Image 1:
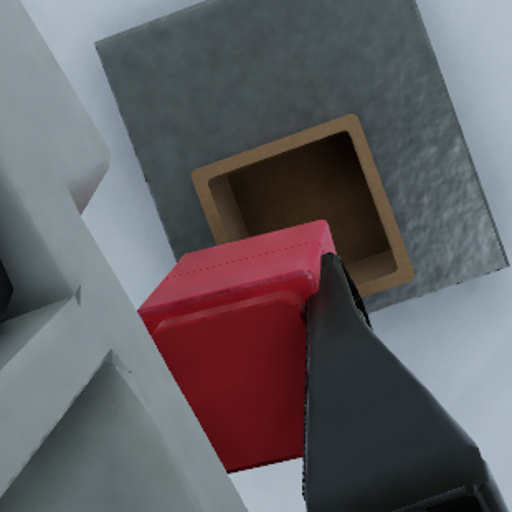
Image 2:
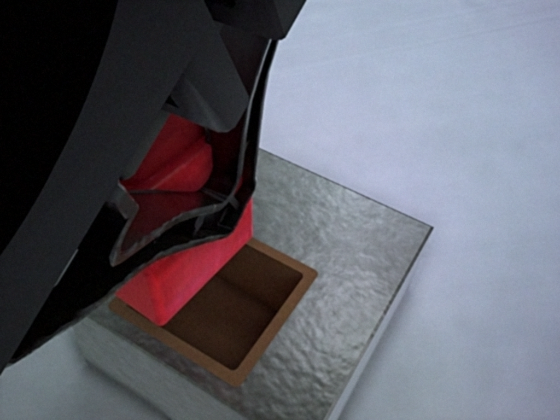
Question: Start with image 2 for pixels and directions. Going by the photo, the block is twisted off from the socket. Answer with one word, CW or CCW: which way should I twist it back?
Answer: CCW
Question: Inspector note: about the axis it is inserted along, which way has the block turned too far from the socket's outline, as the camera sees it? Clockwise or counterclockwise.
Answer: clockwise
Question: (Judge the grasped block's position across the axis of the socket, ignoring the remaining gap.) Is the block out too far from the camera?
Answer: No
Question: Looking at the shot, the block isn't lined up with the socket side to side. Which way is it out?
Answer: Left
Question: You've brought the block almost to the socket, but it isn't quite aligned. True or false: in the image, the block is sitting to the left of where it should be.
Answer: True
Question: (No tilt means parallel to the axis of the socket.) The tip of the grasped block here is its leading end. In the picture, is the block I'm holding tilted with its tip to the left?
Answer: No
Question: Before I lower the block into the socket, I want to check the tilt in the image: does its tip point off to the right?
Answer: Yes
